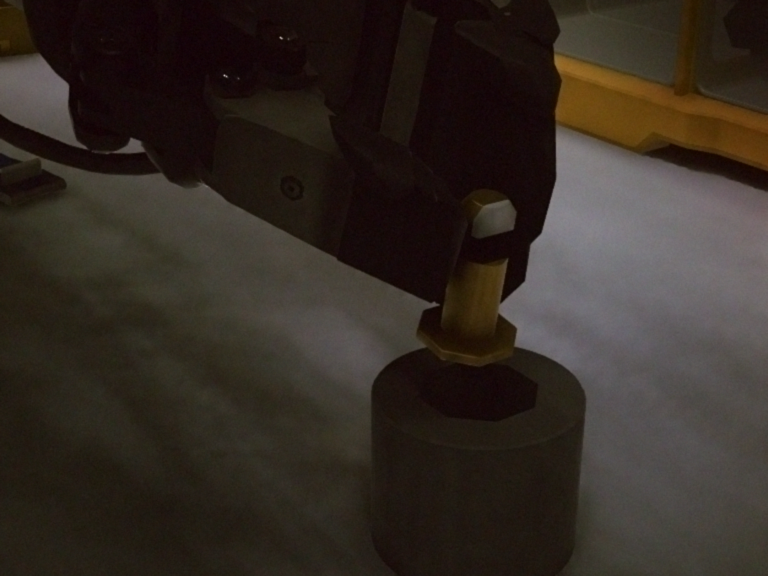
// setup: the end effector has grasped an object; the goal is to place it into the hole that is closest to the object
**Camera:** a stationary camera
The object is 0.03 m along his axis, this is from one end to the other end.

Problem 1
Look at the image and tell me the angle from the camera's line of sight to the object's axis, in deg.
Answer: 57°
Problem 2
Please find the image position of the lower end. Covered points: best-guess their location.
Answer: (466, 338)
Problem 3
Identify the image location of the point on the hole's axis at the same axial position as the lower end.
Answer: (480, 328)
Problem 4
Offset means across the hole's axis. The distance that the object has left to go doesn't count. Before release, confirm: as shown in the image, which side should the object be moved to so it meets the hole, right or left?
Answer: Right
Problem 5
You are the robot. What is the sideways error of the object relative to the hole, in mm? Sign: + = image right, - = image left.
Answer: -2.7 mm
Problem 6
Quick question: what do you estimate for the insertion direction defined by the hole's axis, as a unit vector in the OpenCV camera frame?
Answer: [0.00, 0.91, 0.42]
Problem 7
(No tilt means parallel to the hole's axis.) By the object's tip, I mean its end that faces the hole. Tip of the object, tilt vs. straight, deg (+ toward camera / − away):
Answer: -6°
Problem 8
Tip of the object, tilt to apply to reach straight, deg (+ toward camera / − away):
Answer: 6°
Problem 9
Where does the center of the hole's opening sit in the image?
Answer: (478, 390)
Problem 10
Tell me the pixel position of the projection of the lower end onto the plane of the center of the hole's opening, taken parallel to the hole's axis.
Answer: (463, 400)
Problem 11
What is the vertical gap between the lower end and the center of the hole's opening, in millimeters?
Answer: 13.3 mm
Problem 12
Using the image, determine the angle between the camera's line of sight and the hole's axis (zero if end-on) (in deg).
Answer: 61°
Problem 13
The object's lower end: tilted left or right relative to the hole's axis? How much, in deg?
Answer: Left, 6°
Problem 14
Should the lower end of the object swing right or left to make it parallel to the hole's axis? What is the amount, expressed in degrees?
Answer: Right, 6°
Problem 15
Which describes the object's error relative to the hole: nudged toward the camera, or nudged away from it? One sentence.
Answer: It's nudged toward the camera.
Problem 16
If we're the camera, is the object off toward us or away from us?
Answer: toward us
